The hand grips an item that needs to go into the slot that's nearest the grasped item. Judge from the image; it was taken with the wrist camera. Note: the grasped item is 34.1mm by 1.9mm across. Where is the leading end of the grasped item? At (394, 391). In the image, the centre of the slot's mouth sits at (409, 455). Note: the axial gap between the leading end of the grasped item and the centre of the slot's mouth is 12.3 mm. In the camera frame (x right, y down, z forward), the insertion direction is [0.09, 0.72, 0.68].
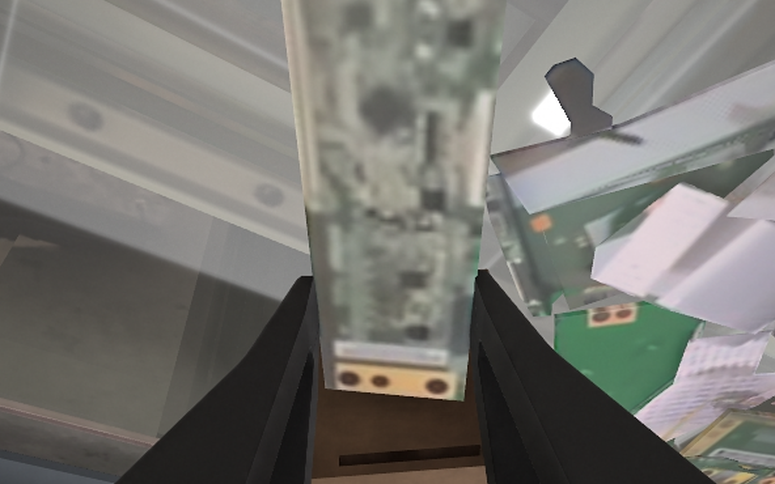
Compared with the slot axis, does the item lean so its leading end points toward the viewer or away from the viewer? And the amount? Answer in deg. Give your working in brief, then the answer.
Leading end at (394, 391)
50 mm back along its center line: (393, 230)
If it were straight, that would be at (372, 242)
The difference has a component of 10.1 px away from the viewer
At about 3.43 px/mm, that's 10.1 / 3.43 = 2.9 mm
Its tail end leans asin(2.9 / 50) = 3° that way, so its leading end points toward the viewer
=> 3° toward

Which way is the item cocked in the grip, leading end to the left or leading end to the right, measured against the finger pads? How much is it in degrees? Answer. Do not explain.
0°

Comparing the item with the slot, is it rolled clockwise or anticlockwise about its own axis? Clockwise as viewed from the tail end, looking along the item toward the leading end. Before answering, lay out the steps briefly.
Across its leading end, its midline runs from (326, 385) to (463, 398)
Matched to the slot, that would run from (324, 393) to (463, 389)
So it's rolled about 9° clockwise
=> Clockwise

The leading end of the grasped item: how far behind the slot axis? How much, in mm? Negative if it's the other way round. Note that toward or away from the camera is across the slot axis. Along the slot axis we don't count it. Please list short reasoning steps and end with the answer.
Leading end at (394, 391), slot at (409, 455)
Gap along the axis ≈ 12.3 mm
Pushed straight in, it lands at (398, 418)
Its miss has a component of 37.8 px away from the viewer
Scale that way ≈ 3.54 px/mm
Offset = 37.8 / 3.54 = 10.7 mm
=> 10.7

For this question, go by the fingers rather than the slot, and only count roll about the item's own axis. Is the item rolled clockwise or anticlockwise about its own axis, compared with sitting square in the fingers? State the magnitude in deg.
8° clockwise

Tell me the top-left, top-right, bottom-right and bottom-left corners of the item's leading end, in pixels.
(326, 382), (463, 395), (463, 401), (325, 388)

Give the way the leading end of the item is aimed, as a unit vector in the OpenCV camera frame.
[0.01, 0.77, 0.64]
